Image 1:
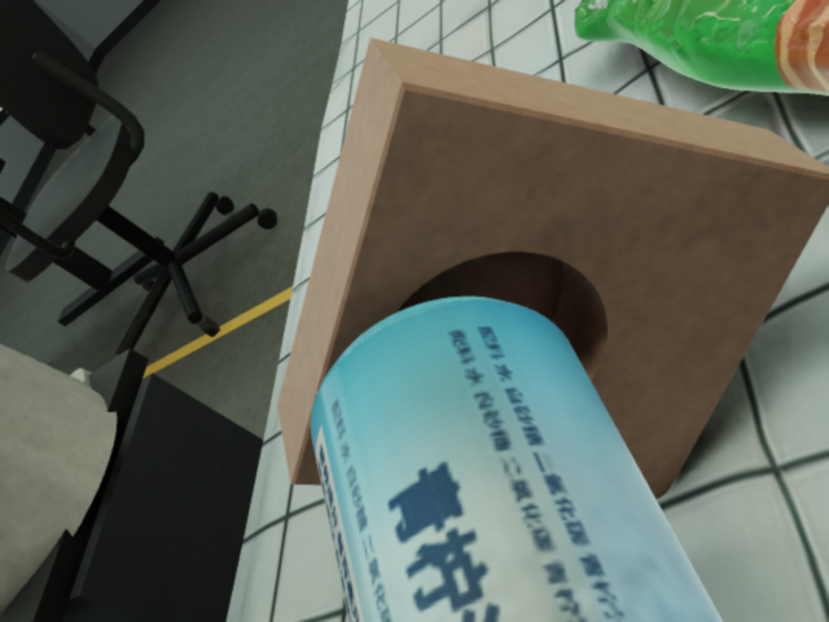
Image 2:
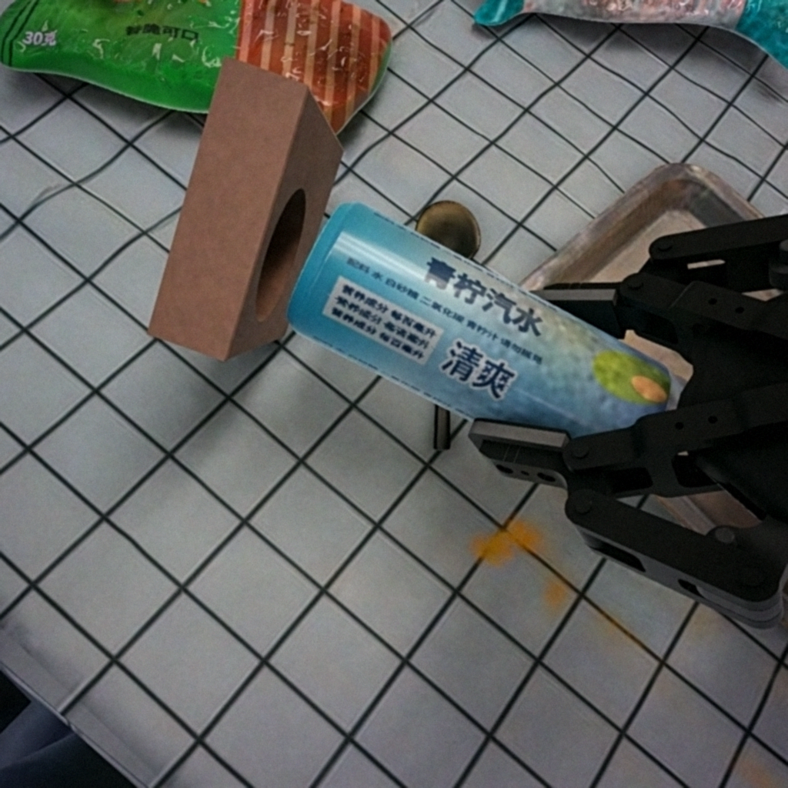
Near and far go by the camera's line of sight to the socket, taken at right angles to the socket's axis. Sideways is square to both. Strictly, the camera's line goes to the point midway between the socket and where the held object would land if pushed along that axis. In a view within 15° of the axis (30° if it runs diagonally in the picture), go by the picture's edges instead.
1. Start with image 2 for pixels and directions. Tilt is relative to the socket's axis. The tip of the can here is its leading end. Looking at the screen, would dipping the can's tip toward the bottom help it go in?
Yes
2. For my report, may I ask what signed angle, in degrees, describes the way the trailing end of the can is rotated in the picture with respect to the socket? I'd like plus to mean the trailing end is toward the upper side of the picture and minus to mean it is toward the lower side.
-7.9°
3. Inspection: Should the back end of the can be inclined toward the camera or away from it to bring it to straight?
The back end should be inclined 2.8° toward the camera.
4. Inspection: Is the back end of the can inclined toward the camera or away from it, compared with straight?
The back end is inclined 2.8° away from the camera.
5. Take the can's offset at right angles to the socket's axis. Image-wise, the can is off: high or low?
High
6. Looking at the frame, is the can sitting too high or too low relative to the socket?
Too high
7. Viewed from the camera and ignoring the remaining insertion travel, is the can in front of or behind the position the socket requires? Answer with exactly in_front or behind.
in_front
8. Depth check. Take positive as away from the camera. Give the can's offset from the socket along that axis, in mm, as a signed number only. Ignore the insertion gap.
-18.6
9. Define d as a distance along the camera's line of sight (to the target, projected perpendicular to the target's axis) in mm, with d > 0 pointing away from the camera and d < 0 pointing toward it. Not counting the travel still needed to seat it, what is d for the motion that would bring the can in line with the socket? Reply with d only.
18.6
